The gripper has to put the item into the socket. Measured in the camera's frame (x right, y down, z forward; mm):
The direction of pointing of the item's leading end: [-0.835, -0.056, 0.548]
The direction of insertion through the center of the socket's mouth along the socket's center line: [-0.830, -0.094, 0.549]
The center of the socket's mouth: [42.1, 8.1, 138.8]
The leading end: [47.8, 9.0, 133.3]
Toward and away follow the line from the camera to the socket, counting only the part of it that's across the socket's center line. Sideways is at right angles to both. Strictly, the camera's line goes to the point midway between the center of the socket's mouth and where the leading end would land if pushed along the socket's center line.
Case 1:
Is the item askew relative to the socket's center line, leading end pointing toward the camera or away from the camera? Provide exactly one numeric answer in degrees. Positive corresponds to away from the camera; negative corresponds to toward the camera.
0.0
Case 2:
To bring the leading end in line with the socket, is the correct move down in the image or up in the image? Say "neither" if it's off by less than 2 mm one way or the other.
neither
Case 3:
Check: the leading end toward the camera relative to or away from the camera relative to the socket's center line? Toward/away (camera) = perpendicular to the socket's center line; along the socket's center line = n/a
toward
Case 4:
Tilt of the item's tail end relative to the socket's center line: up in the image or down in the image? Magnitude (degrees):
up, 2.2°
